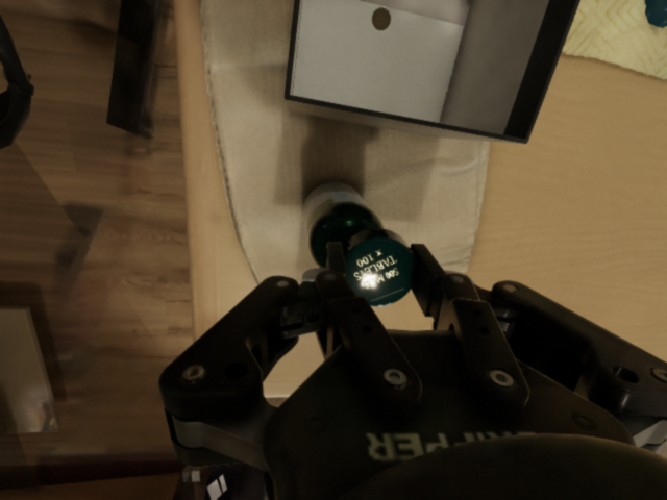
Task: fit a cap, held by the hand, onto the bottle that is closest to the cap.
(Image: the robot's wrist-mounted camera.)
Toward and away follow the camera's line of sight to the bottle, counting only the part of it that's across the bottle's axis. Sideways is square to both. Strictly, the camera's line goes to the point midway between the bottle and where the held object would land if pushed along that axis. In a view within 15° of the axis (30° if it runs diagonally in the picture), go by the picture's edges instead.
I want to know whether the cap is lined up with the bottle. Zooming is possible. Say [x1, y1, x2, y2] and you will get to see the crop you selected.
[290, 180, 460, 350]
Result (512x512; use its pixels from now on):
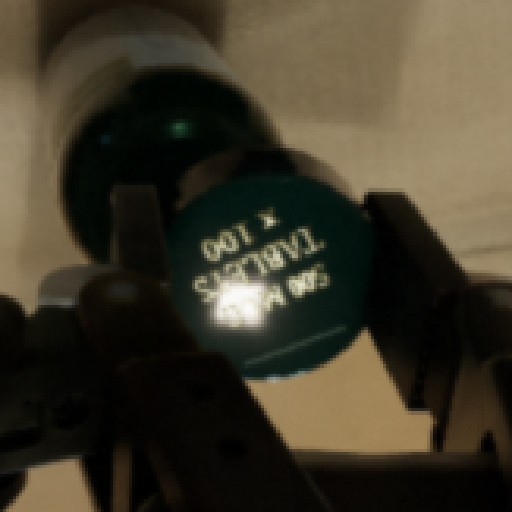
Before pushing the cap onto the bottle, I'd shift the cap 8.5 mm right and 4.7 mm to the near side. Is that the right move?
Not yet. That move goes the wrong way. Swing the cap's back end 7.0° right, pivoting on its leading end. Move the cap 8.5 mm left and 4.7 mm to the near side. Then slide it straight on.
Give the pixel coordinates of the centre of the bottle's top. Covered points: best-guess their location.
(195, 233)
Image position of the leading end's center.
(256, 248)
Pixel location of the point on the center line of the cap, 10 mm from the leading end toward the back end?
(263, 274)
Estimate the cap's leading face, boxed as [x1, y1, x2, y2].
[146, 144, 367, 343]
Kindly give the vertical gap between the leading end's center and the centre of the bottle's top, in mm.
7.6
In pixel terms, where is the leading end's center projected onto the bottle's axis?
(203, 249)
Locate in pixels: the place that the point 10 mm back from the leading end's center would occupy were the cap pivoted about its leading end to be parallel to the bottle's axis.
(270, 271)
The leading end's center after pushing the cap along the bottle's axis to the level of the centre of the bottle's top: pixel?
(246, 231)
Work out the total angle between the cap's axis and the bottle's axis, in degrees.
7.1
